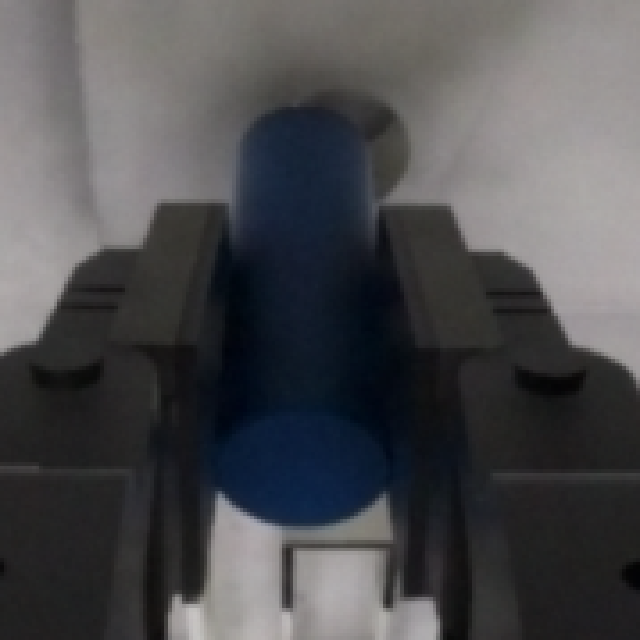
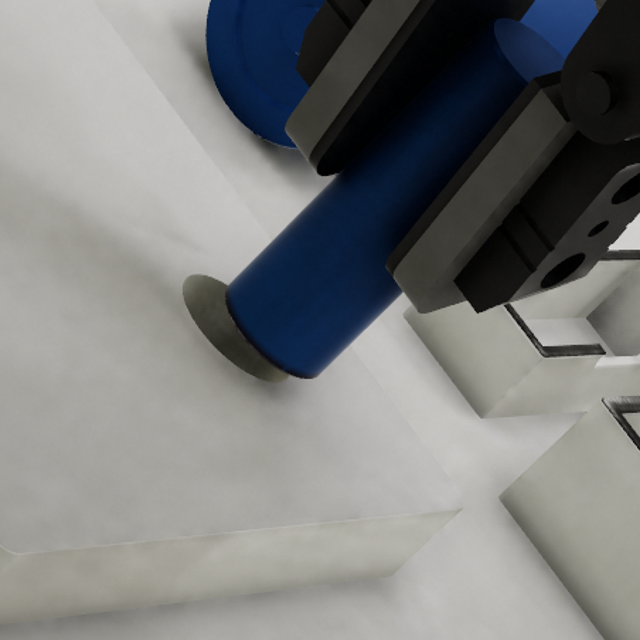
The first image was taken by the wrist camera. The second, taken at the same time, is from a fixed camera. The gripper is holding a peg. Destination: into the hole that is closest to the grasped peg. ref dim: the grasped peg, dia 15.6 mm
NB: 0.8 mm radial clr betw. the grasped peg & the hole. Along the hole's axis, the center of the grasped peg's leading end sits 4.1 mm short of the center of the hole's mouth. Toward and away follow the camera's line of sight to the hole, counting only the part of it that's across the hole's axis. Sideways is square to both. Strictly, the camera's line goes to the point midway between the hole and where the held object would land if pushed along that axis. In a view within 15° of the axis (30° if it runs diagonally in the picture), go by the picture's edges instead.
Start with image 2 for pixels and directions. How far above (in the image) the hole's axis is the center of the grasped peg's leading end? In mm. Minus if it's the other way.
-3.4
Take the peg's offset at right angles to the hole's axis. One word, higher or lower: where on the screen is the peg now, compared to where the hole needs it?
lower
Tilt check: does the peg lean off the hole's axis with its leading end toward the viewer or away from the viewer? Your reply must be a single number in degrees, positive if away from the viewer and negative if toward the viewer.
1
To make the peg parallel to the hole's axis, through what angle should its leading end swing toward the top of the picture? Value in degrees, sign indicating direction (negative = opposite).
0
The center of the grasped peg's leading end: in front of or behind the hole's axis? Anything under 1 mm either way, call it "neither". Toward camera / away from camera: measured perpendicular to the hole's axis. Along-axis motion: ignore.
In front
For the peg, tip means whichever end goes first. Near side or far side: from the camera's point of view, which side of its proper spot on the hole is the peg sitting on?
Near side
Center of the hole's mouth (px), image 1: [337, 153]
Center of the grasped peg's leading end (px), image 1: [303, 161]
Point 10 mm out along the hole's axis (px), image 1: [340, 202]
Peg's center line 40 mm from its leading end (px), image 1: [302, 400]
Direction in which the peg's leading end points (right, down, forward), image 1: [0.03, -0.58, 0.82]
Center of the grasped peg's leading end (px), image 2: [271, 332]
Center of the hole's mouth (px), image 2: [237, 327]
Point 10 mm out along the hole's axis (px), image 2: [290, 274]
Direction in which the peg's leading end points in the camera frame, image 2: [-0.63, 0.64, 0.43]
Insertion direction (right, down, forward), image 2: [-0.64, 0.65, 0.41]
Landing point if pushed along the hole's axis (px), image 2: [249, 353]
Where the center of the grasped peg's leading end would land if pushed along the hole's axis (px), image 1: [302, 141]
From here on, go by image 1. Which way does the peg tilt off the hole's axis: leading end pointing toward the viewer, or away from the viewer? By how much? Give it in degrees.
Away, 1°
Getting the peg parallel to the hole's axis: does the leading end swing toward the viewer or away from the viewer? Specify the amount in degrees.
Toward, 1°
